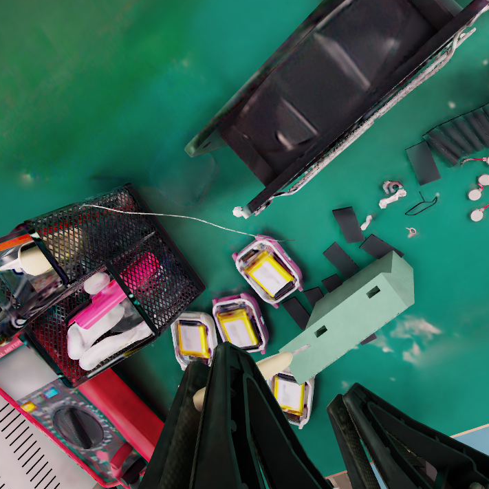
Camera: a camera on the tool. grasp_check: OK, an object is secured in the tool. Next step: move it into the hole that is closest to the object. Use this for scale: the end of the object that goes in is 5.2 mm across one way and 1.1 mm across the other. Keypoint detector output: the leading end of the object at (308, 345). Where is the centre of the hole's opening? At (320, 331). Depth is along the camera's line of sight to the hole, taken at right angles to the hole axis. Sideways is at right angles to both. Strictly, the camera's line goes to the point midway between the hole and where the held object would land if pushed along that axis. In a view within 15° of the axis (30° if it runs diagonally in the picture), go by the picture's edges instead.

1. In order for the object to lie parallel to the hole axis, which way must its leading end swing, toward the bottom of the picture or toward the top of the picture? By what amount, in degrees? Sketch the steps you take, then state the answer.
Leading end at (308, 345)
50 mm back along its center line: (269, 366)
If it were straight, that would be at (266, 364)
The difference has a component of 2.9 px toward the bottom of the picture
At about 2.76 px/mm, that's 2.9 / 2.76 = 1.1 mm
Its tail end leans asin(1.1 / 50) = 1° that way, so its leading end points toward the top of the picture
Final answer: 1° down

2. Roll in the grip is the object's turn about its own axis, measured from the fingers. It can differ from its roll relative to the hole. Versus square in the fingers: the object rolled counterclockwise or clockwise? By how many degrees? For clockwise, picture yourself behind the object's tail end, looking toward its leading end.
13° clockwise

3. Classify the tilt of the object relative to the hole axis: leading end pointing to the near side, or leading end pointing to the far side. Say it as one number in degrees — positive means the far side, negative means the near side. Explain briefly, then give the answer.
If it were straight, the object would be seen about 21° from end-on
It's seen about 20° from end-on
Its tail end leans 21 - 20 = 1° to the near side, so its leading end points to the far side
Final answer: +1

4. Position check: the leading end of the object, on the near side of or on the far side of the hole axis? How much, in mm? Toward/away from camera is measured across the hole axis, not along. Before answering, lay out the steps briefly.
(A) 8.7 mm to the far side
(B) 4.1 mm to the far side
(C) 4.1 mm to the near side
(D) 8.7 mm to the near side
Leading end at (308, 345), hole at (320, 331)
Gap along the axis ≈ 12.9 mm
Pushed straight in, it lands at (316, 341)
Its miss has a component of 7.3 px to the far side
Scale that way ≈ 1.79 px/mm
Offset = 7.3 / 1.79 = 4.1 mm
Final answer: B
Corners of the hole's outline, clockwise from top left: (313, 332), (324, 324), (327, 330), (317, 338)
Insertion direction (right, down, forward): [0.38, 0.20, 0.90]
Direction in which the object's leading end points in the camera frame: [0.35, 0.19, 0.91]
